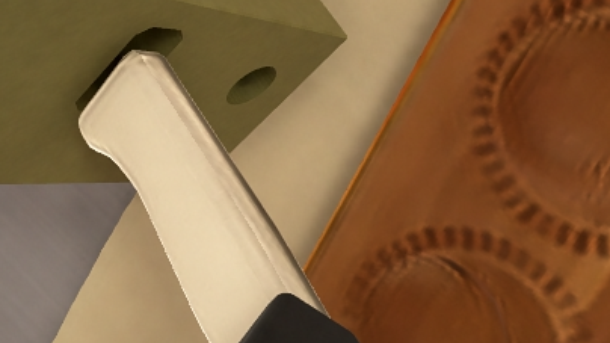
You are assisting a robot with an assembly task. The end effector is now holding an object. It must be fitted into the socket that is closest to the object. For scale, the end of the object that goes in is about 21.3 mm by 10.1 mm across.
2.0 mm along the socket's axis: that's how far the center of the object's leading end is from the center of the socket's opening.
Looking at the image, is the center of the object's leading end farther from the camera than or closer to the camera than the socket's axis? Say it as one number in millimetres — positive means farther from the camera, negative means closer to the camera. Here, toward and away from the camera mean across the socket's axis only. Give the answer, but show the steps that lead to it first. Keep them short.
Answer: Leading end at (116, 83), socket at (129, 70)
Gap along the axis ≈ 2.0 mm
Pushed straight in, it lands at (111, 75)
Its miss has a component of 5.0 px closer to the camera
Scale that way ≈ 2.57 px/mm
Offset = 5.0 / 2.57 = 1.9 mm
So: -1.9

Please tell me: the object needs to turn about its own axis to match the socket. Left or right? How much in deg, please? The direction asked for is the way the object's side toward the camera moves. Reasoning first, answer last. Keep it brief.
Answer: Across its leading end, its midline runs from (89, 119) to (145, 46)
Matched to the socket, that would run from (87, 119) to (146, 47)
So it's rolled about 3° left
So: right, 3°

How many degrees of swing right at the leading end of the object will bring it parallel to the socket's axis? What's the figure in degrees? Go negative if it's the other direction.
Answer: 0

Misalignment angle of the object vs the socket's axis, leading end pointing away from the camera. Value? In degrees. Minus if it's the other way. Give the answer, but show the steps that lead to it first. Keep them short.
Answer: If it were straight, the object would be seen about 61° from end-on
It's seen about 55° from end-on
Its tail end leans 61 - 55 = 6° closer to the camera, so its leading end points farther from the camera
So: 6

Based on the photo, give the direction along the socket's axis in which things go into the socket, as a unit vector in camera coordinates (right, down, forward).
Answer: [-0.50, -0.76, 0.42]

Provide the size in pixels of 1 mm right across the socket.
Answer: 5.2
